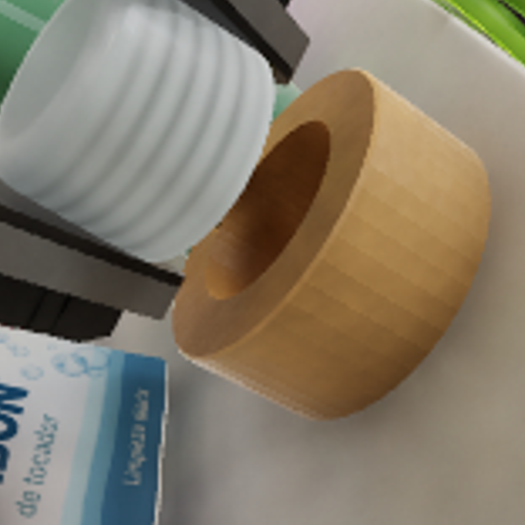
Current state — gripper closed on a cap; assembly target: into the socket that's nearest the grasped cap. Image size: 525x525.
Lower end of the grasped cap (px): [193, 153]
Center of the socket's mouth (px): [265, 207]
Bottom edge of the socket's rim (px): [209, 294]
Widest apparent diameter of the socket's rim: 207 px
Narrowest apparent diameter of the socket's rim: 70 px
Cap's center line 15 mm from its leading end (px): [97, 95]
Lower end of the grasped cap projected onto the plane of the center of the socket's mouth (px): [298, 219]
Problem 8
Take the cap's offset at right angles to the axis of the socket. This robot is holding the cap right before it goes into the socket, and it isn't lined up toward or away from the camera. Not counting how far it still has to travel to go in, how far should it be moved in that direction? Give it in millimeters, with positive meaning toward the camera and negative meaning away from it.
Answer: -14 mm
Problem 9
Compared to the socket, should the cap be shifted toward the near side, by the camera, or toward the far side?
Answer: Toward the far side, 14 mm.
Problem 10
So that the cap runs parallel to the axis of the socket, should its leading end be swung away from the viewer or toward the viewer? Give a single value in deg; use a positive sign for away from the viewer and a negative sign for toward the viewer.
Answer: -14
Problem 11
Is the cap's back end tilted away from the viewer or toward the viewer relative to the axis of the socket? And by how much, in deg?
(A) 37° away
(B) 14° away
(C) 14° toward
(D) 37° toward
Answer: C
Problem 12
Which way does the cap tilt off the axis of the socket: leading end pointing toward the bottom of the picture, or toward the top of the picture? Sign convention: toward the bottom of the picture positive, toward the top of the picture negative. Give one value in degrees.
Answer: -2
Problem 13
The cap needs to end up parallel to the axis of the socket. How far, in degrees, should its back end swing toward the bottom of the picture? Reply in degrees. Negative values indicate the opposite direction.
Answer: -2
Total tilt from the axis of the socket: 14°
